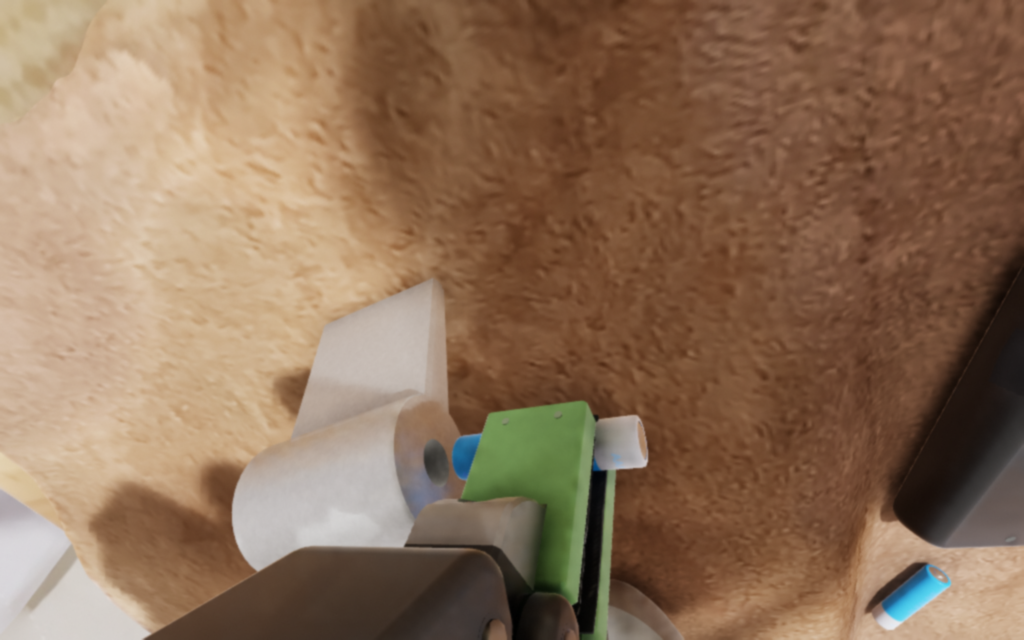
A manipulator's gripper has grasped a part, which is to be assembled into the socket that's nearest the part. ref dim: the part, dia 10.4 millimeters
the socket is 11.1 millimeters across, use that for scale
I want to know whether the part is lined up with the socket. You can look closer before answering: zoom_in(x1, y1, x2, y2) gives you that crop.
zoom_in(390, 430, 490, 530)
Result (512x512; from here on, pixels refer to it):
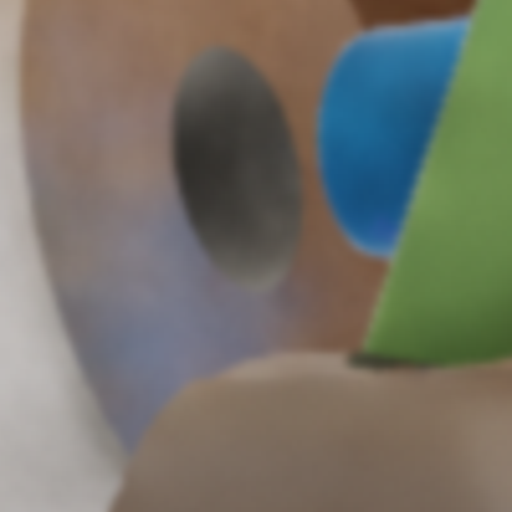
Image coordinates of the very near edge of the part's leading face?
(293, 161)
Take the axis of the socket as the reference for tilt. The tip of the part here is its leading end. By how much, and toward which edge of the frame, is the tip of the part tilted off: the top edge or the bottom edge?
9° toward the top edge
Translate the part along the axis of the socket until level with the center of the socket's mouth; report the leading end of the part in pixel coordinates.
(287, 164)
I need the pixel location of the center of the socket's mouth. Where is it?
(240, 166)
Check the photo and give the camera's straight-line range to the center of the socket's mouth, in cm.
11.2 cm
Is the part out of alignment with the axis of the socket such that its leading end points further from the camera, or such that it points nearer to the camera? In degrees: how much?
6° further
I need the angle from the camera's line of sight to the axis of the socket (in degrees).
60
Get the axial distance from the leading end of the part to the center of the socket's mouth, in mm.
3.7
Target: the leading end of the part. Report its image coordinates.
(353, 144)
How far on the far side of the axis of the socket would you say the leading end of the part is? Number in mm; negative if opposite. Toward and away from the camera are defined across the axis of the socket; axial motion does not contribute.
+4.4
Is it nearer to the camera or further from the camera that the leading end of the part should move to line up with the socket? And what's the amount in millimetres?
4.4 mm nearer
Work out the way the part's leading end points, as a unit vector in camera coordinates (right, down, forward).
[-0.89, 0.21, 0.40]
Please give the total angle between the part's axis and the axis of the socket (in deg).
11
